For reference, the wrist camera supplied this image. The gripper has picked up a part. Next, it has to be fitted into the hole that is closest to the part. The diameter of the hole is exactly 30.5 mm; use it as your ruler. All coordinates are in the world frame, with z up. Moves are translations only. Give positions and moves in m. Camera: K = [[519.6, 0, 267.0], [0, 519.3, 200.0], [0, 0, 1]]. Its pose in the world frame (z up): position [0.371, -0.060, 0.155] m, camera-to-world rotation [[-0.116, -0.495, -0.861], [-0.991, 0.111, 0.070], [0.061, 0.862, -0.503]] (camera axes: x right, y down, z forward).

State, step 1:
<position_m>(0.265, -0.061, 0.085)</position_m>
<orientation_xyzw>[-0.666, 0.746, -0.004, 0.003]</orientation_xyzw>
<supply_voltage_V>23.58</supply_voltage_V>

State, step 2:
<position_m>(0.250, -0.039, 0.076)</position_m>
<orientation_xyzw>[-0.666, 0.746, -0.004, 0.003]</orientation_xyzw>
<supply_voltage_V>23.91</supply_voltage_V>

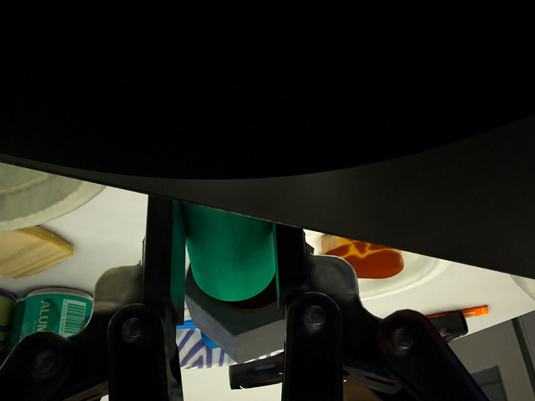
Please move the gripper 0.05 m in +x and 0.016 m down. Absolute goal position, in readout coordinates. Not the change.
(0.300, -0.039, 0.060)
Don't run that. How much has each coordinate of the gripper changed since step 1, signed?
(-0.015, 0.022, -0.009)
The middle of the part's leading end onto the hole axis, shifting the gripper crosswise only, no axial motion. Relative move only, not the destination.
(-0.001, -0.005, -0.004)
